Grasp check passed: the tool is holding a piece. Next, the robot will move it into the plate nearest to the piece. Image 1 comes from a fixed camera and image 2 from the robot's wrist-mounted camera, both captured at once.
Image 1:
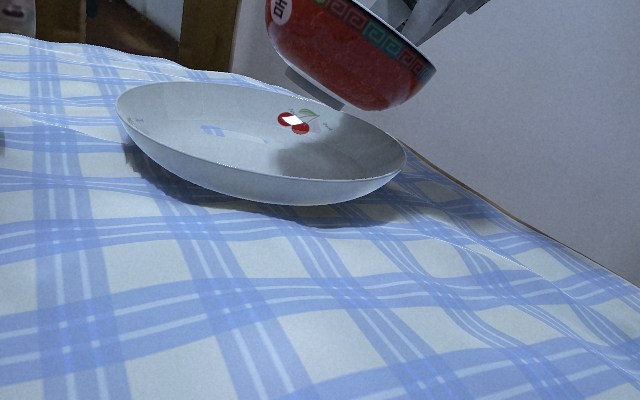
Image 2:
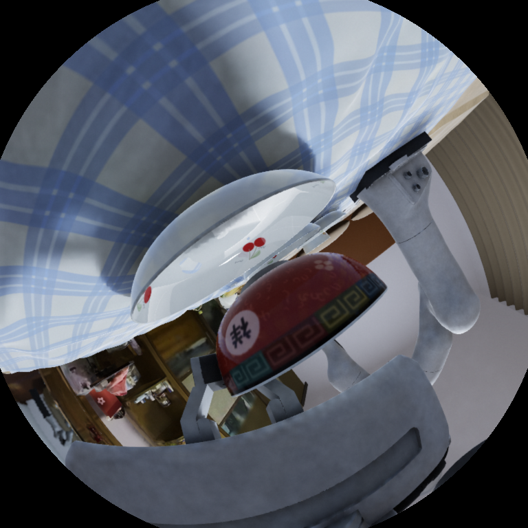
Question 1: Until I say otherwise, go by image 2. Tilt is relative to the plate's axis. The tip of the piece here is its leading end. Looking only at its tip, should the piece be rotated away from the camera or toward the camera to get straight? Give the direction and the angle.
Toward the camera, 22.1°
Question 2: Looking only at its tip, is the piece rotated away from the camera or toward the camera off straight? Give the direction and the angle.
Away from the camera, 22.1°
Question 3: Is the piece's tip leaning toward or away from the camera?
It's leaning away from the camera.
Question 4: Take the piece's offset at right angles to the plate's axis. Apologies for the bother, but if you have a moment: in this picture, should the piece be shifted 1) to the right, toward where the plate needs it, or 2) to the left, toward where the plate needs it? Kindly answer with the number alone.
2
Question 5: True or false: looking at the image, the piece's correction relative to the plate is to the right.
False
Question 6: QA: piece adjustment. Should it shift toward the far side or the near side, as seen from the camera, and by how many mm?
Far side, 23.1 mm
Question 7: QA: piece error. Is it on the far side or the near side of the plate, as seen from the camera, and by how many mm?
Near side, 23.1 mm
